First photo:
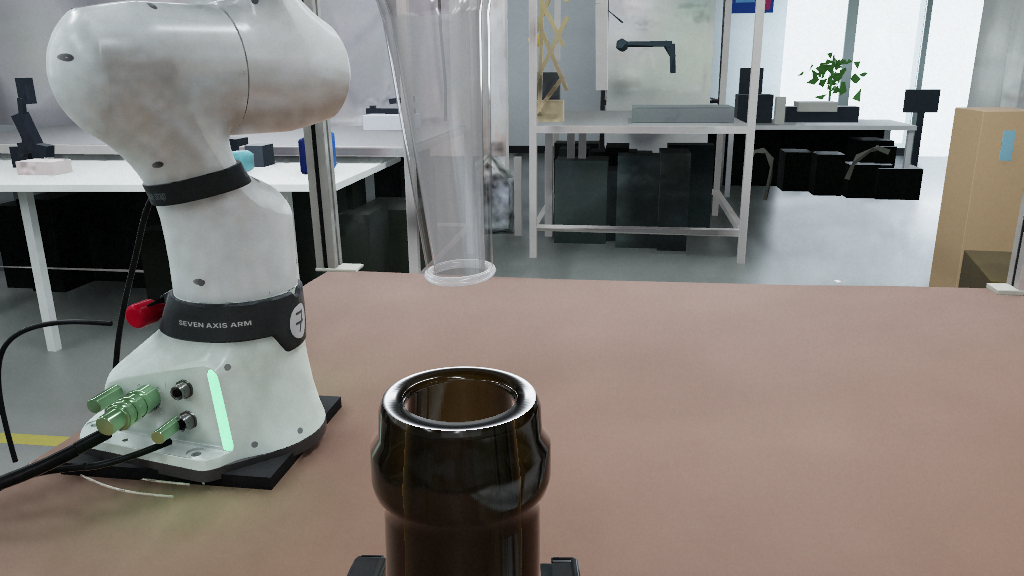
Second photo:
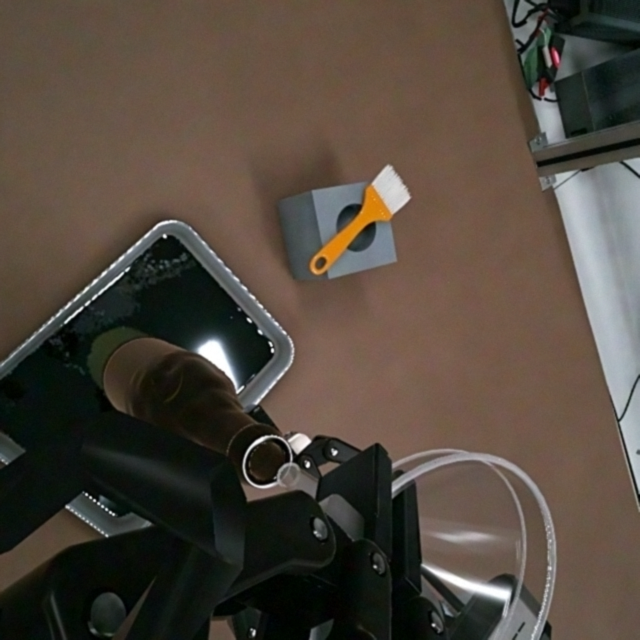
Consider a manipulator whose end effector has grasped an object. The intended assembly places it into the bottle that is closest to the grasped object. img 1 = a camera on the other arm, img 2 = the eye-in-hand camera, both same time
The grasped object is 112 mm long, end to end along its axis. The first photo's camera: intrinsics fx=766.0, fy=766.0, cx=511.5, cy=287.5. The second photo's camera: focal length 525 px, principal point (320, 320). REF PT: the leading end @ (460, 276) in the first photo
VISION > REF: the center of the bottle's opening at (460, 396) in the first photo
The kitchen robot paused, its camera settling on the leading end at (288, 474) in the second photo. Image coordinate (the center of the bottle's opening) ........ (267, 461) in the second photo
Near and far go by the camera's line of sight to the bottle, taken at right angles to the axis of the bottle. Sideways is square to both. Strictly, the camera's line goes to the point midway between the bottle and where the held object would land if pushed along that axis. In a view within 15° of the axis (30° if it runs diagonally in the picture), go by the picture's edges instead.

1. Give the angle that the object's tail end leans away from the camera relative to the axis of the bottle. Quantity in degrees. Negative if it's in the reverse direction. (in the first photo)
-2

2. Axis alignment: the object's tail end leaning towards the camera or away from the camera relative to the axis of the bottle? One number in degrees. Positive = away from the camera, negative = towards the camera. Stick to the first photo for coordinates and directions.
-2

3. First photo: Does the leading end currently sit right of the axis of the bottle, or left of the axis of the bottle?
Right

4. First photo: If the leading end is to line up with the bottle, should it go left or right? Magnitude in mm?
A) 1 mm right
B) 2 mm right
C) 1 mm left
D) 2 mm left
C
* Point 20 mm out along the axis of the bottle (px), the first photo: (456, 289)
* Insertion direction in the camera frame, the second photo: [-0.50, -0.06, 0.87]
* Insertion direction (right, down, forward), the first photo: [0.01, 0.96, 0.28]
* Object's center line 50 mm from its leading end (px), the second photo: (340, 522)
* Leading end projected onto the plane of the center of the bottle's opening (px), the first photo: (464, 396)

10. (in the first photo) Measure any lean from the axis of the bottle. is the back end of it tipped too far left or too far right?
left
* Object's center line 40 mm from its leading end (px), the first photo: (437, 31)
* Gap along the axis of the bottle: 22 mm
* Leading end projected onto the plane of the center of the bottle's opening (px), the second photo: (269, 461)
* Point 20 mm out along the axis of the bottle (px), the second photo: (284, 474)
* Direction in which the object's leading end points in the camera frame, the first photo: [0.07, 0.95, 0.31]
